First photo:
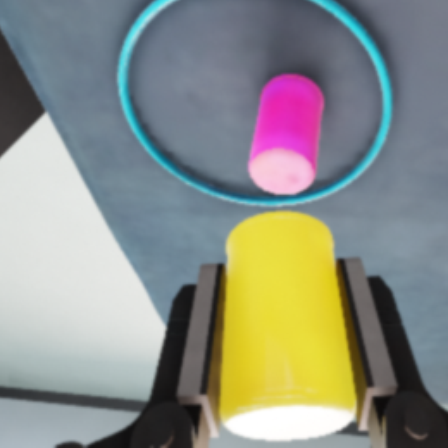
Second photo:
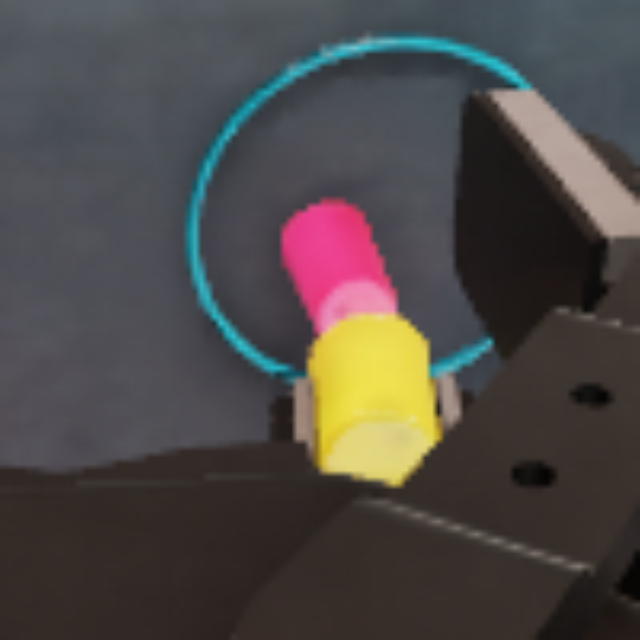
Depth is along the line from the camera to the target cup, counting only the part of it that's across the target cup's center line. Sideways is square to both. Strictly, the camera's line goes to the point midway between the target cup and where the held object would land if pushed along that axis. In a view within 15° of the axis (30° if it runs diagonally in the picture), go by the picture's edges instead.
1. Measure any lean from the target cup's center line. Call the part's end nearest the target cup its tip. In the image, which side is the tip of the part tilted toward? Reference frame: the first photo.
Left

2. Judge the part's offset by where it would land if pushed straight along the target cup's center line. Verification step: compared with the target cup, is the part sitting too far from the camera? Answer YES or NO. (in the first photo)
YES

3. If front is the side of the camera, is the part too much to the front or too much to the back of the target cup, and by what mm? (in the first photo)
Too much to the back, 2 mm.

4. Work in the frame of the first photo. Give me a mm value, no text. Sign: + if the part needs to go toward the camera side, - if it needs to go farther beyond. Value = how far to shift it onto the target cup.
2

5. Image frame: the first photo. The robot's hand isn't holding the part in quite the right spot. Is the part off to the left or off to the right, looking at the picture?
It's off to the right.

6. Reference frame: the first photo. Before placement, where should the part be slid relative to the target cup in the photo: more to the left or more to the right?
It should be slid more to the left.
